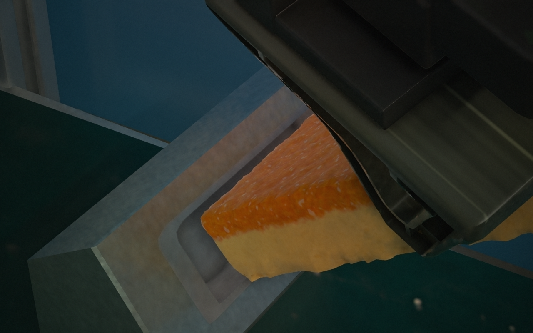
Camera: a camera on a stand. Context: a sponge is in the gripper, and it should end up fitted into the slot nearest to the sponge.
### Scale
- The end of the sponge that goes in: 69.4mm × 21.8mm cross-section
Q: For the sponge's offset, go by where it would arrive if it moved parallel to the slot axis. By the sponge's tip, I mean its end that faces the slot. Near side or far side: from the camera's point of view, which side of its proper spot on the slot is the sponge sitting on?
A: Far side
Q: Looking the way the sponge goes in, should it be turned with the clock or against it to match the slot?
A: With it
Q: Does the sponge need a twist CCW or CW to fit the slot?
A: It needs a 2° twist CW.
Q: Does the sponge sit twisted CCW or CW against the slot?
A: It sits twisted 2° CCW.
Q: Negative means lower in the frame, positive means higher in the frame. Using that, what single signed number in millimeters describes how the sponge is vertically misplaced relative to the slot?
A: +3.4 mm
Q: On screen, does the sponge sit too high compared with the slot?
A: Yes
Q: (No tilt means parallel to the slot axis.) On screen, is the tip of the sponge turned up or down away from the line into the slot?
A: down
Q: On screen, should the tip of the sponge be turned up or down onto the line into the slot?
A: up
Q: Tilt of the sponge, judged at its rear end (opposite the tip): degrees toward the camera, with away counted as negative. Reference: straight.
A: 8°
